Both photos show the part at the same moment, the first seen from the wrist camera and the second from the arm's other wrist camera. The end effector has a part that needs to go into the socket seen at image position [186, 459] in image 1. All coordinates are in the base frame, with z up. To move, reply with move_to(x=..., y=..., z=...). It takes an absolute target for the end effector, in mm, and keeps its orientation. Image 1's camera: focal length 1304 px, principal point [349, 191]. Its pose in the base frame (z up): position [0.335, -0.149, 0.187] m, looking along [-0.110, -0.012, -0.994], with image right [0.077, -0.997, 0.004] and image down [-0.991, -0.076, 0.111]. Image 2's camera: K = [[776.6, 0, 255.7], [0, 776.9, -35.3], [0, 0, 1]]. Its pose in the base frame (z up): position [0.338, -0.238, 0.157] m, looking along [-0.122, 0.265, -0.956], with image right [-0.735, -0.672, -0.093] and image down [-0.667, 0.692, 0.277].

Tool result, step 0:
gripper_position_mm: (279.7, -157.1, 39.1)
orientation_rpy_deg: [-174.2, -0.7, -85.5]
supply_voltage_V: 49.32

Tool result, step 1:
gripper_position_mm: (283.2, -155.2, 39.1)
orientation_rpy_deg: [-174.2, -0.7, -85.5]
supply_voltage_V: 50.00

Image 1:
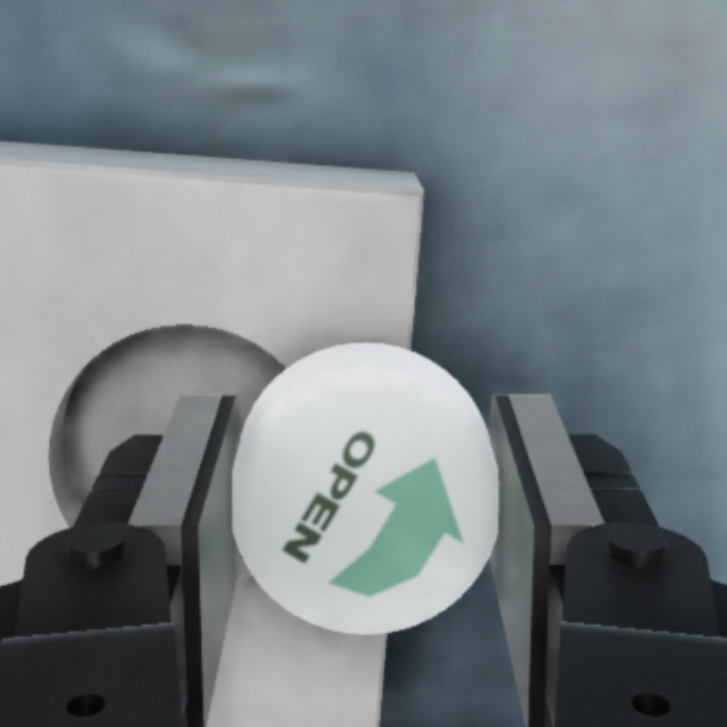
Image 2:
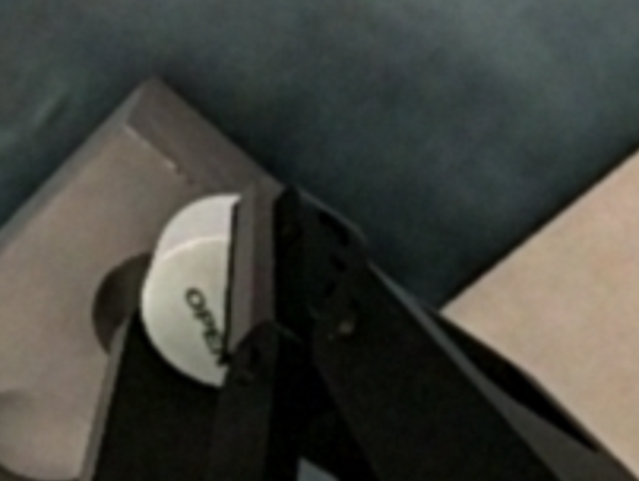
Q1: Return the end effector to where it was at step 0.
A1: move_to(x=279.7, y=-157.1, z=39.1)

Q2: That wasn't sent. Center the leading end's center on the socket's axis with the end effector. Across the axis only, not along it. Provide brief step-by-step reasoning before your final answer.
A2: Now at (283.2, -155.2, 39.1)
Move by (-2.1, 22.9, 0.0)
x: 283.2 - 2.1 = 281.1
y: -155.2 + 22.9 = -132.3
z: 39.1 + 0.0 = 39.1
Answer: move_to(x=281.1, y=-132.3, z=39.1)
